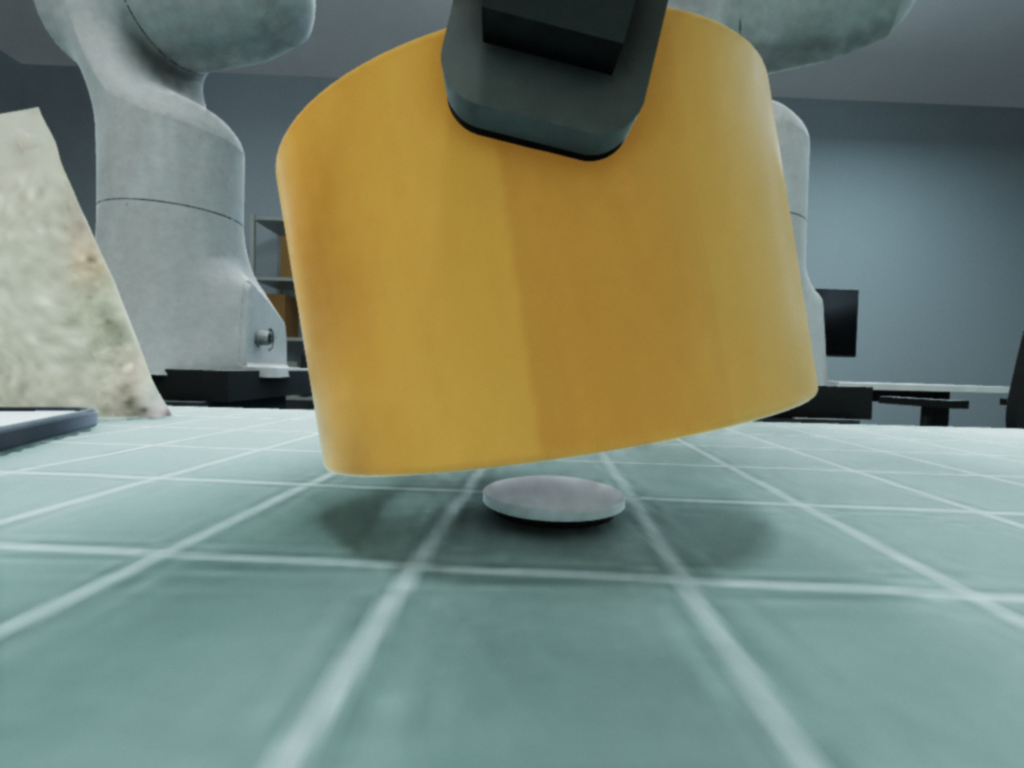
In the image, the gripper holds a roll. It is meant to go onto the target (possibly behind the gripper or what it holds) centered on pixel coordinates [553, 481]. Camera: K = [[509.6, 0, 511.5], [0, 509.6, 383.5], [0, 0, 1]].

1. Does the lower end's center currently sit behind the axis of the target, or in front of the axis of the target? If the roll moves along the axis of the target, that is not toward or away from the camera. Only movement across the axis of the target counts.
Behind
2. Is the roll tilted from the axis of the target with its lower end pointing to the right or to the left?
Right
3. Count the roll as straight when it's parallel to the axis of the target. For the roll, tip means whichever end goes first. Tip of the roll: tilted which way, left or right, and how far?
11° to the right
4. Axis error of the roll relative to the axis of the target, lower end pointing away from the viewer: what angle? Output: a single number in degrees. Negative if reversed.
0
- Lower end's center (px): [560, 423]
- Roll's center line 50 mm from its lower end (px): [522, 189]
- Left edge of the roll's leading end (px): [347, 456]
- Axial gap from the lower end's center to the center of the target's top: 11.5 mm
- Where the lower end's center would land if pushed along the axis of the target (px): [559, 478]
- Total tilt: 11°
